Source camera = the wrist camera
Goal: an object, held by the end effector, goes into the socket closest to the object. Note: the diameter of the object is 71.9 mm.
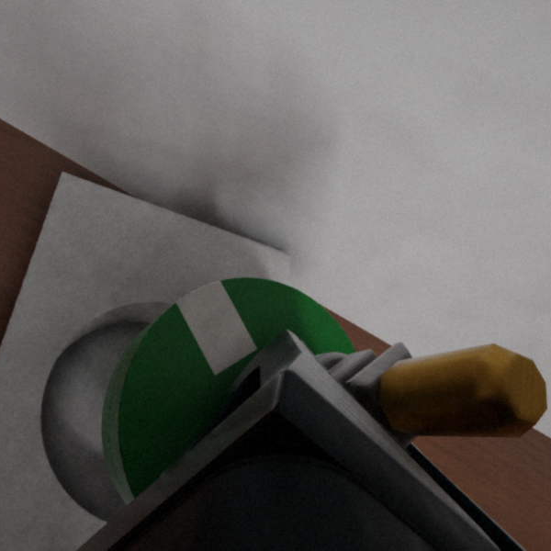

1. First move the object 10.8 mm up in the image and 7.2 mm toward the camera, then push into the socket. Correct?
Not yet. Tilt the object's tail end 5.2° up in the image and 8.9° away from the camera, pivoting on its leading end. Then make that move, and push it straight in.
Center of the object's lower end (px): (224, 412)
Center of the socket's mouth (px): (162, 403)
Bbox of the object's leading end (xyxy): [101, 300, 321, 545]
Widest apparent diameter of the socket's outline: 229 px
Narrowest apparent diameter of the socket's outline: 213 px
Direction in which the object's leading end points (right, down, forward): [-0.47, 0.31, 0.83]
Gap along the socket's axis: 25.2 mm
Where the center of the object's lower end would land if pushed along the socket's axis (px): (191, 425)
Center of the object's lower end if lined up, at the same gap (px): (191, 387)
